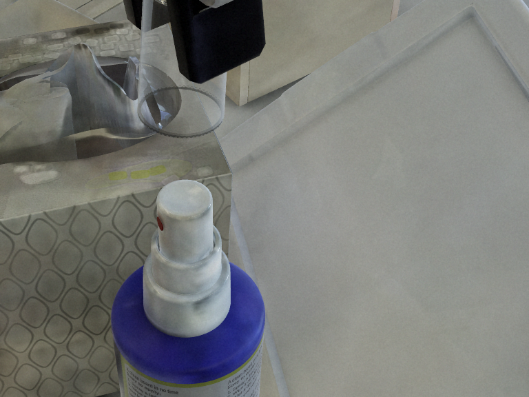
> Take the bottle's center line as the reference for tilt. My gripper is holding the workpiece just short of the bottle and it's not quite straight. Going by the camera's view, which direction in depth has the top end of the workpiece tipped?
Away from the camera
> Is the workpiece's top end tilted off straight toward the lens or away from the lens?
Away from the lens, 4.6 degrees.
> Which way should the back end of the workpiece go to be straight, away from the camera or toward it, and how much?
Toward the camera, 4.6 degrees.
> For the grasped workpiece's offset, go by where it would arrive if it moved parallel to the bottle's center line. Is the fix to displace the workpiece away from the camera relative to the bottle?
No
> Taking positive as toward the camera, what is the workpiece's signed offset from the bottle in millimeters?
-3 mm
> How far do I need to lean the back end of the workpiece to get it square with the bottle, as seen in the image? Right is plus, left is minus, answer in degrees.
-4.1°
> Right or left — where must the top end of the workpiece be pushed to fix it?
It must be pushed to the left.
